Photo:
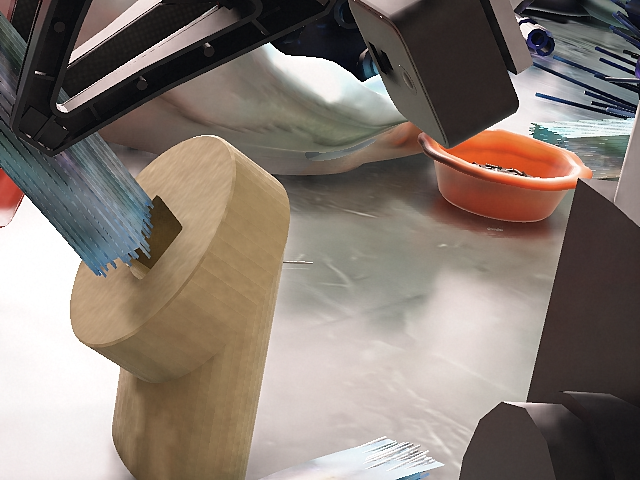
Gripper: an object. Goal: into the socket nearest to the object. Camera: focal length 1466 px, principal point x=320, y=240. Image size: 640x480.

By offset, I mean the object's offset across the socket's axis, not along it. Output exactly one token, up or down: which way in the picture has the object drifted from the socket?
down

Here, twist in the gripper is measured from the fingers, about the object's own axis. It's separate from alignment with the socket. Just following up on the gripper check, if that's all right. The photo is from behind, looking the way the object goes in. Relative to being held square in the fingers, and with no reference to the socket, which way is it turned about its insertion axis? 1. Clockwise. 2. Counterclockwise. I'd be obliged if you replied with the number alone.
1

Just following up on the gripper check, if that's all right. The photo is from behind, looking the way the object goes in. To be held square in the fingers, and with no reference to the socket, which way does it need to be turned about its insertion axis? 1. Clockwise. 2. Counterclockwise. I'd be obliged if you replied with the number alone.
2

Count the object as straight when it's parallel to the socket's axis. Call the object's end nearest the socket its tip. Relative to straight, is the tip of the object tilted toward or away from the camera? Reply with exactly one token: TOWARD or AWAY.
AWAY

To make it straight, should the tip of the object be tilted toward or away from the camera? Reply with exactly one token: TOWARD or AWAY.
TOWARD

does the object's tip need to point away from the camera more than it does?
no

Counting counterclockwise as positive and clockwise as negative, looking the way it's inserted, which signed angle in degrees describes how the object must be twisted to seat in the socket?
23°

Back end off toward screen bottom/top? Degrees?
Toward screen top, 15°
